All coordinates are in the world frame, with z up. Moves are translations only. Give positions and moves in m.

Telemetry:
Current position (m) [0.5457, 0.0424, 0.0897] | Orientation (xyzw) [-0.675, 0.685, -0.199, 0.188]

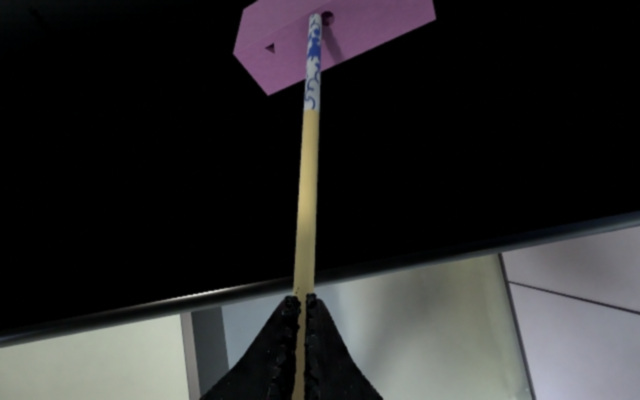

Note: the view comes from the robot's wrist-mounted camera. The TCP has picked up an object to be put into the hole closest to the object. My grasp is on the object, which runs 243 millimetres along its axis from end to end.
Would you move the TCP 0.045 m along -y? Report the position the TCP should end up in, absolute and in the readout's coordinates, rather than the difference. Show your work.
Now at [0.5457, 0.0424, 0.0897]
Move by [0.0000, -0.0450, 0.0000]
x: 0.5457 + 0.0000 = 0.5457
y: 0.0424 - 0.0450 = -0.0026
z: 0.0897 + 0.0000 = 0.0897
=> [0.5457, -0.0026, 0.0897]
